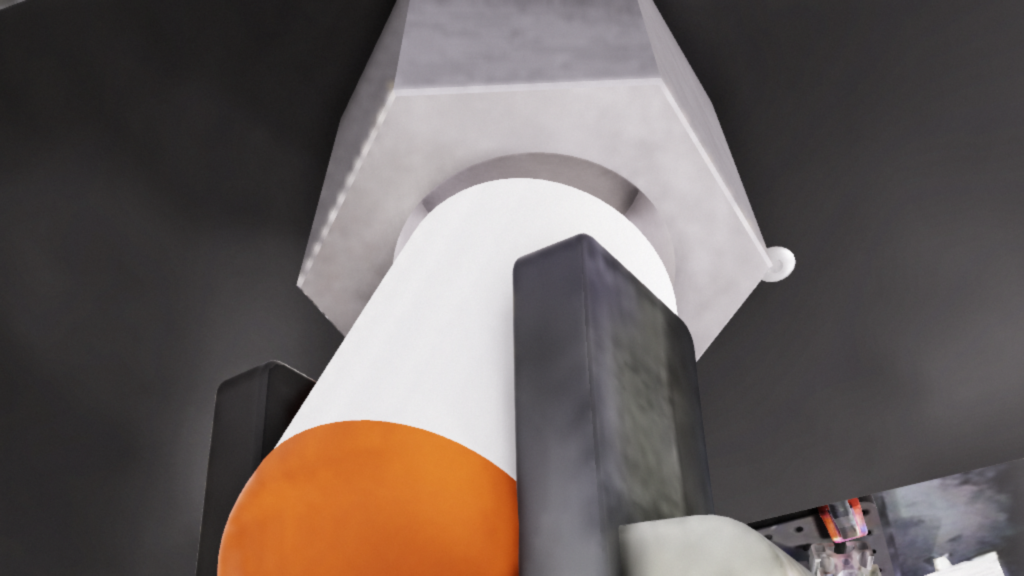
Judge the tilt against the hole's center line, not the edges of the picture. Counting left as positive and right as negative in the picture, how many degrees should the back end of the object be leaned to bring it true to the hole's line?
-16°
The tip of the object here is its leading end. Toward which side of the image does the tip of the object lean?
Right
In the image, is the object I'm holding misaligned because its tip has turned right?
Yes
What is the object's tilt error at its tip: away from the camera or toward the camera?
The tip is off by 7° away from the camera.
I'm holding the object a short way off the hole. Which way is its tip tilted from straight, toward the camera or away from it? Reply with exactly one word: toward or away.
away
